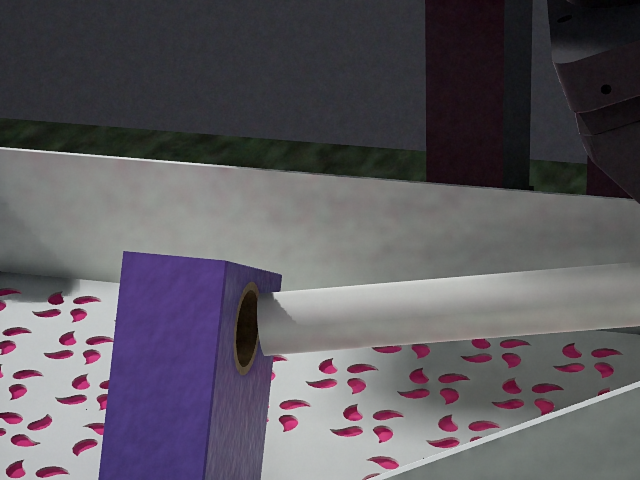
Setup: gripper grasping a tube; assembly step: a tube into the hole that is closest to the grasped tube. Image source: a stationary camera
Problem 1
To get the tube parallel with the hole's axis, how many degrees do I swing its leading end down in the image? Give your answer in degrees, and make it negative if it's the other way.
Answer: -10
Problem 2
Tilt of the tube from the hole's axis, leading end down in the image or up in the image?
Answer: down
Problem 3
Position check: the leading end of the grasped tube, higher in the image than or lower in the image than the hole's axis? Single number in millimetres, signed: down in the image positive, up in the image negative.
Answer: -1.5
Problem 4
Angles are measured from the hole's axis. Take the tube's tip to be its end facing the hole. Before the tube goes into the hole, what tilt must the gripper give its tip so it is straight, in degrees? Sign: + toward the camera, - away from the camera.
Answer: -6°
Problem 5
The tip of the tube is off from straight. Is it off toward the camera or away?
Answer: toward
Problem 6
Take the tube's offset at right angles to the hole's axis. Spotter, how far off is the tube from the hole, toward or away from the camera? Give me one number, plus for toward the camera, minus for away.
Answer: +2.7 mm
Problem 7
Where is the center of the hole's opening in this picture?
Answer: (247, 328)
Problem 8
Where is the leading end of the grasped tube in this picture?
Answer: (262, 324)
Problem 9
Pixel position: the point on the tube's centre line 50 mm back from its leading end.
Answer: (440, 310)
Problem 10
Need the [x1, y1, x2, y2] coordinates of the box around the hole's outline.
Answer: [236, 289, 258, 367]
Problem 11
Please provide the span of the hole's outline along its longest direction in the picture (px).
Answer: 77 px
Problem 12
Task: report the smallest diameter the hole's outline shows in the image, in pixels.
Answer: 21 px
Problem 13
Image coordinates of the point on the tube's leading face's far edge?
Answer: (267, 325)
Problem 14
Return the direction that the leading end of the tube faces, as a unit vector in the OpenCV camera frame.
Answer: [-0.99, 0.09, 0.13]
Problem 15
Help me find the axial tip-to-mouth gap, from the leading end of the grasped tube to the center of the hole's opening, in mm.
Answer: 5.0 mm
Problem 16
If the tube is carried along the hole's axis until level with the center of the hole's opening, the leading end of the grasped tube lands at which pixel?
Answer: (245, 322)
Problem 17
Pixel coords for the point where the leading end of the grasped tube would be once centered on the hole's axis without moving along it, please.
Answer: (264, 330)
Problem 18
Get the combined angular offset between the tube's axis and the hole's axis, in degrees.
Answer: 12°
